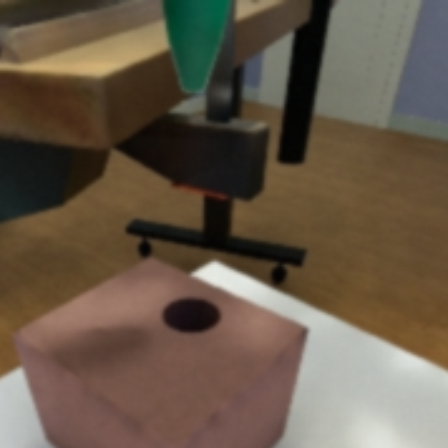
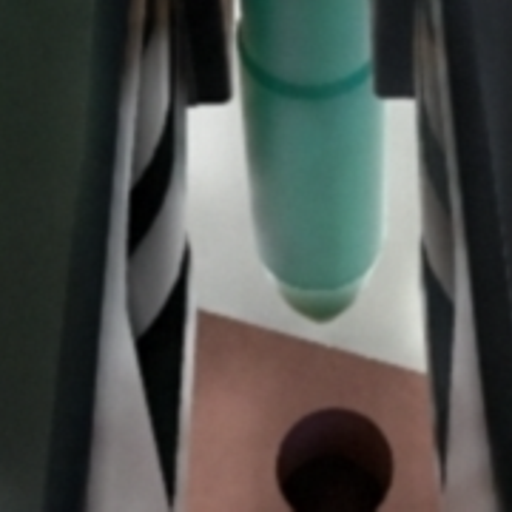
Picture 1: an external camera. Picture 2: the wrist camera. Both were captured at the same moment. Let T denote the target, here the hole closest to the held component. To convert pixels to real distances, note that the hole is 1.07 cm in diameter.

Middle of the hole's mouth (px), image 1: (191,314)
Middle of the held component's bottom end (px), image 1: (193,92)
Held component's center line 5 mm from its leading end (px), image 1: (194,47)
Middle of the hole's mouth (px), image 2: (334,466)
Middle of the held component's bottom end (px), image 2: (321,306)
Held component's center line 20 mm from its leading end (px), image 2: (317,188)
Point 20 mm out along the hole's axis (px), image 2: (339,405)
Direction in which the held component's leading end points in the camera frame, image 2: [-0.02, 0.62, 0.78]
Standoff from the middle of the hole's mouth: 35 mm
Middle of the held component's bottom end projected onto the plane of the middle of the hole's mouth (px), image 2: (316,426)
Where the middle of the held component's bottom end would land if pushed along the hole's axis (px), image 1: (190,301)
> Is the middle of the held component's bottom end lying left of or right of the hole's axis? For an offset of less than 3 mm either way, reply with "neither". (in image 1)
neither
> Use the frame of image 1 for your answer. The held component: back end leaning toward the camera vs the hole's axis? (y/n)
No
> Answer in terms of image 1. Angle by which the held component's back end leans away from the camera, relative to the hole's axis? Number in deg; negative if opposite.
7
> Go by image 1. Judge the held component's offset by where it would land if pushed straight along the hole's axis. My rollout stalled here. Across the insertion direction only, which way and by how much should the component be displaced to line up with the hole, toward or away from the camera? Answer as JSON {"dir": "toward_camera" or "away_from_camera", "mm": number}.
{"dir": "toward_camera", "mm": 4}
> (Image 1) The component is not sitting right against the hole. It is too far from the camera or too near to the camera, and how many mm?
Too far from the camera, by 4 mm.
